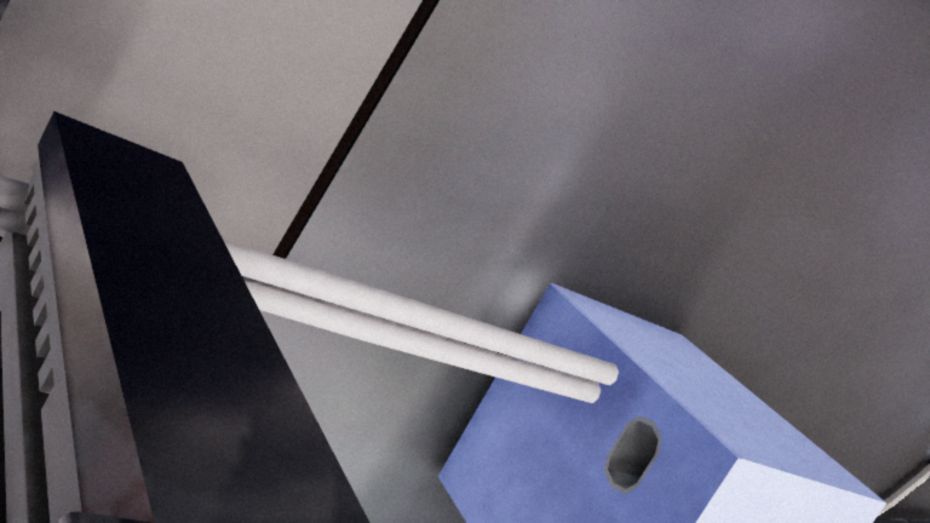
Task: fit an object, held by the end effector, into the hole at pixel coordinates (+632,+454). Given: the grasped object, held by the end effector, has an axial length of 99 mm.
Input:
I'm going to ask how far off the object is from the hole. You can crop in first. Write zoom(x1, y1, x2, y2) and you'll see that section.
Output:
zoom(330, 153, 700, 523)
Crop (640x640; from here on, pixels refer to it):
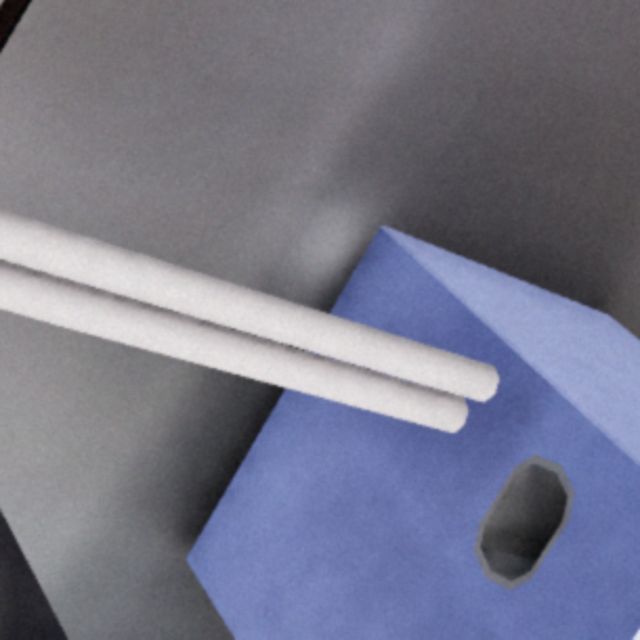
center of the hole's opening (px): (523, 521)
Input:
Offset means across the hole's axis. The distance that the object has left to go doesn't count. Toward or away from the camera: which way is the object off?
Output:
Away from the camera
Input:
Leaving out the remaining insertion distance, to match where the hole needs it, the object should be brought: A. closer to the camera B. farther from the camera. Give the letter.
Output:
A
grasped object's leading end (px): (473, 399)
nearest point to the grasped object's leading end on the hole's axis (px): (460, 504)
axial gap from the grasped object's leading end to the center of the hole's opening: 7.0 mm
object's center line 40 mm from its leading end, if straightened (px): (44, 257)
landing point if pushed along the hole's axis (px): (534, 420)
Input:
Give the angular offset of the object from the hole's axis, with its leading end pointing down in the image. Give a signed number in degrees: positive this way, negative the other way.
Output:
-1
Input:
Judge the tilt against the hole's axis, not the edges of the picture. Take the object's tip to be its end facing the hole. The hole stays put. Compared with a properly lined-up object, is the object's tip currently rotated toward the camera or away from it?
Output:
The tip is rotated 3° away from the camera.
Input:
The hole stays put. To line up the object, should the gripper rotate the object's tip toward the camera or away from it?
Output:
Rotate the tip 3° toward the camera.
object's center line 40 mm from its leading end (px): (52, 274)
